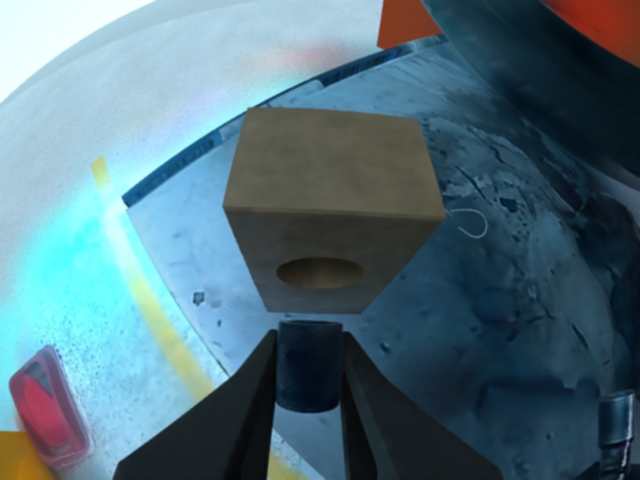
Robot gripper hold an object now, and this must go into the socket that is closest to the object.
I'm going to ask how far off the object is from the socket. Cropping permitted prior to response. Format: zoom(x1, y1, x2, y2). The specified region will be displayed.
zoom(200, 210, 470, 480)
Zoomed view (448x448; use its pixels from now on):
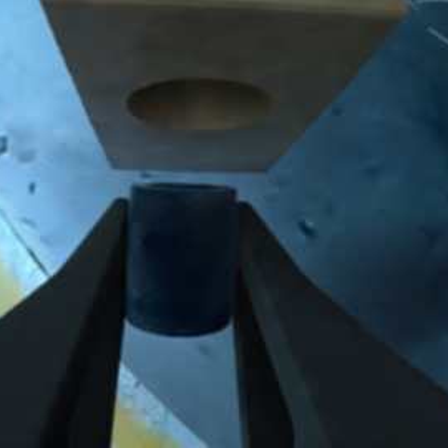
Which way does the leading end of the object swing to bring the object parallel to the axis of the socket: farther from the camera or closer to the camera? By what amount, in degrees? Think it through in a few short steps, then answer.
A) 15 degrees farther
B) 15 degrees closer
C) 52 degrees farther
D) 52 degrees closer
If it were straight, the object would be seen about 79° from end-on
It's seen about 94° from end-on
Its tail end leans 94 - 79 = 15° farther from the camera, so its leading end points closer to the camera
So: A
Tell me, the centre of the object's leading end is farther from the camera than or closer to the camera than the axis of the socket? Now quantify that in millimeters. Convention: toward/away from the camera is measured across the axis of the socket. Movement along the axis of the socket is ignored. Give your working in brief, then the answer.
Leading end at (183, 186), socket at (200, 108)
Gap along the axis ≈ 11.5 mm
Pushed straight in, it lands at (184, 137)
Its miss has a component of 28.8 px farther from the camera
Scale that way ≈ 1.48 px/mm
Offset = 28.8 / 1.48 = 19.5 mm
So: farther, 19.5 mm
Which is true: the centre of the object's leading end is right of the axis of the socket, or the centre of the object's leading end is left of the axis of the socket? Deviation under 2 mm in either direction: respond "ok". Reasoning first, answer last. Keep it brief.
Leading end at (183, 186), socket at (200, 108)
Gap along the axis ≈ 11.5 mm
Pushed straight in, it lands at (184, 137)
Its miss has a component of 16.3 px left
Scale that way ≈ 4.74 px/mm
Offset = 16.3 / 4.74 = 3.4 mm
So: left
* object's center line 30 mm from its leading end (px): (178, 313)
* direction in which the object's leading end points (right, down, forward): [0.04, -0.98, 0.21]
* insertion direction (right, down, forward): [0.00, -0.89, 0.46]
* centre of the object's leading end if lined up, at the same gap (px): (200, 166)
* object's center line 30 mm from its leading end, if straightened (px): (181, 320)
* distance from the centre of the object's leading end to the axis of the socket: 19.8 mm
